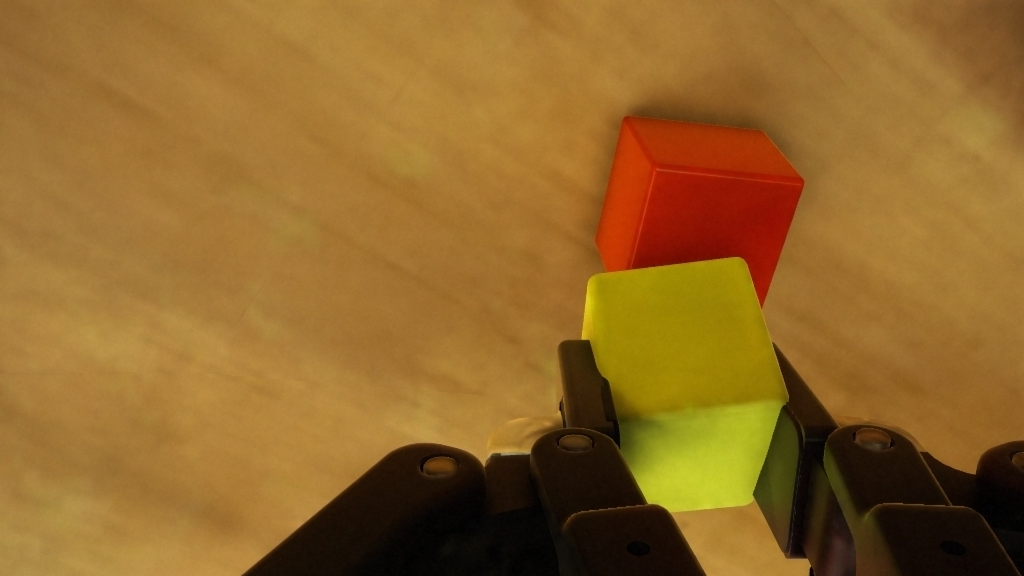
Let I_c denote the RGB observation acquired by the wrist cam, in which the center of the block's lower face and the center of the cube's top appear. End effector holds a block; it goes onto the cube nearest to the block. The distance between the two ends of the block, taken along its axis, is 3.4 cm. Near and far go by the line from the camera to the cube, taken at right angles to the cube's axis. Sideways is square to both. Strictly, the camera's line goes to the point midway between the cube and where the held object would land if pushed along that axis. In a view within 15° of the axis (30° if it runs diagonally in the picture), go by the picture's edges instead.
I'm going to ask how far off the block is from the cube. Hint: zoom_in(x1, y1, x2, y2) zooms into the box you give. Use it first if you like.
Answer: zoom_in(280, 40, 800, 560)
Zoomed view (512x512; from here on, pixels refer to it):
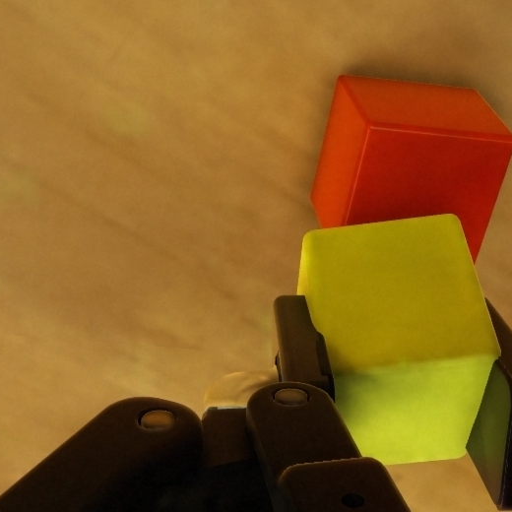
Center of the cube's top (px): (424, 201)
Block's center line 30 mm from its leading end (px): (395, 399)
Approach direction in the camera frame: [-0.11, -0.51, 0.85]
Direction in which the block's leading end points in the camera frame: [-0.02, -0.69, 0.73]
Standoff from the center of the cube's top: 18.8 mm
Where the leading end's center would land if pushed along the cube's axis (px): (349, 225)
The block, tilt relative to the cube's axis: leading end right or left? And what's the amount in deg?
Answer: Right, 10.3°
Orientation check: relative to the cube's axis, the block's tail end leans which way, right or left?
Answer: Left
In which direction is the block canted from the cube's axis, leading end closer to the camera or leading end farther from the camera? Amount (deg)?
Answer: Closer, 8.4°
